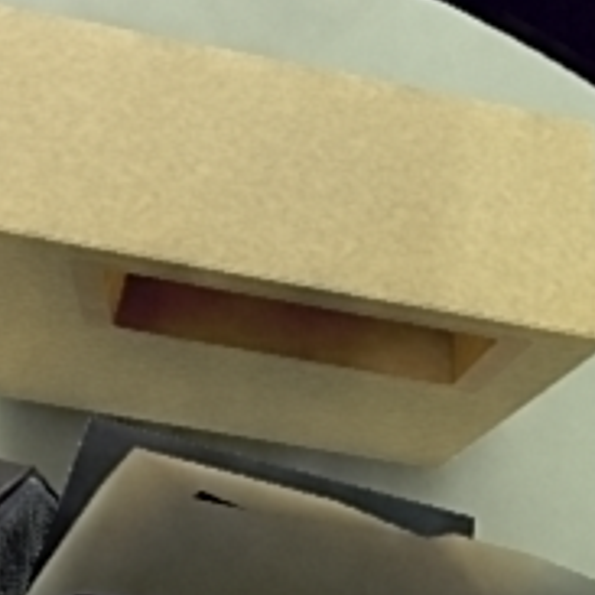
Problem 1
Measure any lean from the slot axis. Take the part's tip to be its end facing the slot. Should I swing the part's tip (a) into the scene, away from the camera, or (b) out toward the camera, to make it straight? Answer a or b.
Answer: b

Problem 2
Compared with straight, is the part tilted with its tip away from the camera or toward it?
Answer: It's tilted with its tip away from the camera.

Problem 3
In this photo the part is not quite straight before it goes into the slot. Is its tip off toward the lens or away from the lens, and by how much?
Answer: Away from the lens, 4°

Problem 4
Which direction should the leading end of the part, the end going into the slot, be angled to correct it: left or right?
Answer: left

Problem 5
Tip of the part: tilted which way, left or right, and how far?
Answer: 4° to the right

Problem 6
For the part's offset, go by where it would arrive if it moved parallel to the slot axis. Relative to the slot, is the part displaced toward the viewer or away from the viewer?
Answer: Away from the viewer

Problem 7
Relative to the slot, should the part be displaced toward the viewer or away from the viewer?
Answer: Toward the viewer
